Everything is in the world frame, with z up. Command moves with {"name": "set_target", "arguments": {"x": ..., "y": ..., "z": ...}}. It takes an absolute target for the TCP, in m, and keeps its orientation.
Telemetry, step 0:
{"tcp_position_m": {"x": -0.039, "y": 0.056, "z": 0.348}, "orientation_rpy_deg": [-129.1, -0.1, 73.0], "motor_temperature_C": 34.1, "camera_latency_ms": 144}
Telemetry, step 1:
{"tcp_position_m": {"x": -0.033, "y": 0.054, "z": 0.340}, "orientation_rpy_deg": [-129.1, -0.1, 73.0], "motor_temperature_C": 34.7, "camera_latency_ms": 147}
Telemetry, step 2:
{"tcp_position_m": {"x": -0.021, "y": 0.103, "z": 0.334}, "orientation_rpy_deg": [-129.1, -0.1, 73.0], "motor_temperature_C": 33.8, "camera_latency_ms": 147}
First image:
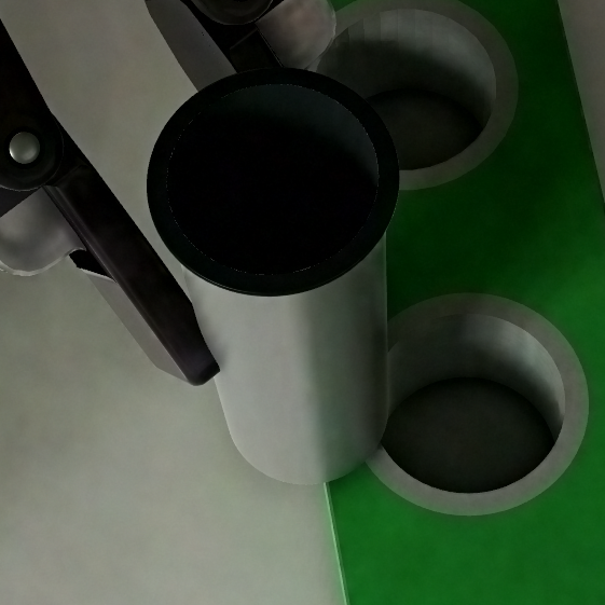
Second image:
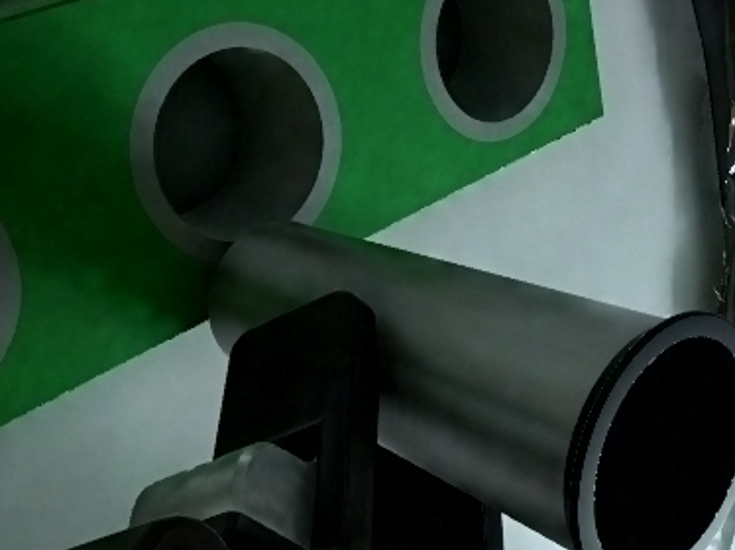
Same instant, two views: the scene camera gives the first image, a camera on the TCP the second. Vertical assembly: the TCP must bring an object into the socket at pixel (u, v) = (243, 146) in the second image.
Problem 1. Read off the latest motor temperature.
33.8 C
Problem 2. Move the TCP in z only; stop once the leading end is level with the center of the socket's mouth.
{"name": "set_target", "arguments": {"x": -0.021, "y": 0.103, "z": 0.332}}
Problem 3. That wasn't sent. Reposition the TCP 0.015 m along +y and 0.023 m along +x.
{"name": "set_target", "arguments": {"x": 0.002, "y": 0.118, "z": 0.334}}
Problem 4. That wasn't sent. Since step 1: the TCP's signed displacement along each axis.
{"x": 0.012, "y": 0.049, "z": -0.006}
